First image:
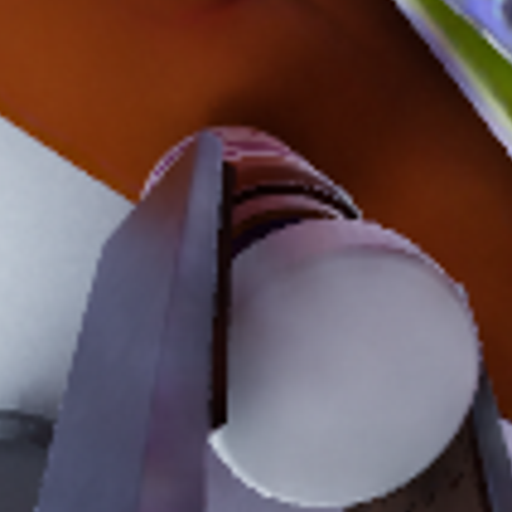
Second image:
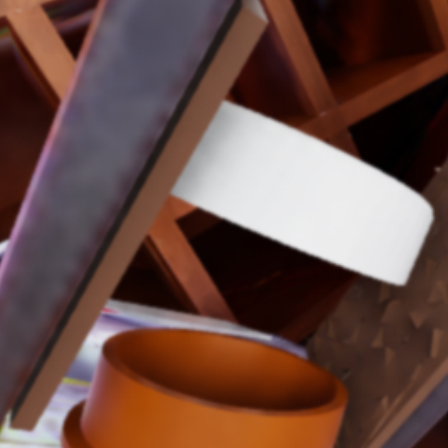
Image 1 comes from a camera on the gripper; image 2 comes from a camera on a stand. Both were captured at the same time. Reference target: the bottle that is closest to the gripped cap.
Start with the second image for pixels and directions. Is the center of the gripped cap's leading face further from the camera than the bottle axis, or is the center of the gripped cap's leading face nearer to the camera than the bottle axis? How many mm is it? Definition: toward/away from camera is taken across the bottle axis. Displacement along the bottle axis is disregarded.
0.3 mm further
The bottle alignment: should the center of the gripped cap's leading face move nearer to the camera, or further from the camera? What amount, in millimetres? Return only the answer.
0.3 mm nearer
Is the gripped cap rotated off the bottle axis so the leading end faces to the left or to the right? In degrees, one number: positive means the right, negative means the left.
-7
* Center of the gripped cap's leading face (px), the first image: (323, 350)
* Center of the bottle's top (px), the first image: (291, 308)
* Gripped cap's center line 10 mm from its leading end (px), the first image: (347, 383)
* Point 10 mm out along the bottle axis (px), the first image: (306, 330)
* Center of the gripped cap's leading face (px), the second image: (275, 229)
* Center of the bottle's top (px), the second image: (233, 366)
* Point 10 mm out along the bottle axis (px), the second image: (255, 293)
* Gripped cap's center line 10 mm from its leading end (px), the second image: (305, 159)
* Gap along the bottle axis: 18.7 mm
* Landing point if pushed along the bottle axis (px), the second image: (235, 365)
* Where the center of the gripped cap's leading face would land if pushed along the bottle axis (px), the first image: (294, 308)
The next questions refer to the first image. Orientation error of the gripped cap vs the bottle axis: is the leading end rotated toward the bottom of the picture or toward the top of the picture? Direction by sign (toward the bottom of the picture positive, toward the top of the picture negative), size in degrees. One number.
-6
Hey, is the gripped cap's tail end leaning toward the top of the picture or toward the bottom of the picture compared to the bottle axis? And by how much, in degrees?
6 degrees down
